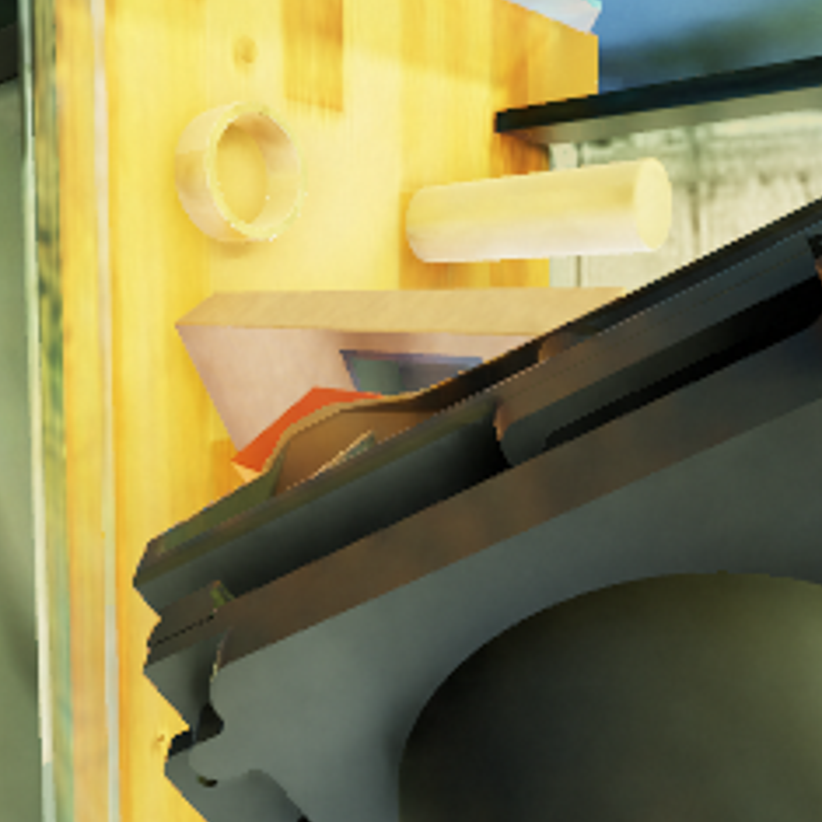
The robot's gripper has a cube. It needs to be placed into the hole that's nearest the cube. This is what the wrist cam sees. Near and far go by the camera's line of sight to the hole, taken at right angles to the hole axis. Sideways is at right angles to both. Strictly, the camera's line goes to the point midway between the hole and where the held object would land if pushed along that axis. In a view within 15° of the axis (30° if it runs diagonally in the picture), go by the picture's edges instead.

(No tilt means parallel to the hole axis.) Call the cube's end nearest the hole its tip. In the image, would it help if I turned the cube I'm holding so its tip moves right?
No
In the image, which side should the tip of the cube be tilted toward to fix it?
Left
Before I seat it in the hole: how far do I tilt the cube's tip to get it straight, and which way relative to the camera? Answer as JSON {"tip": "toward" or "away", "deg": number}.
{"tip": "away", "deg": 15.1}
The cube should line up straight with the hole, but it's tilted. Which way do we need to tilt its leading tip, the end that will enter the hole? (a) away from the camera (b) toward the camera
a
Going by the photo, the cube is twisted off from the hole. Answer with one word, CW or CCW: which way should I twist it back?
CW
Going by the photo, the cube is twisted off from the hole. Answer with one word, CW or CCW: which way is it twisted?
CCW
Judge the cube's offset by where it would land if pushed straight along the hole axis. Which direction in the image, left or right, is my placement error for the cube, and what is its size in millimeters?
Left, 6.2 mm
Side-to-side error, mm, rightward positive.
-6.2 mm
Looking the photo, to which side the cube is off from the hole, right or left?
Left
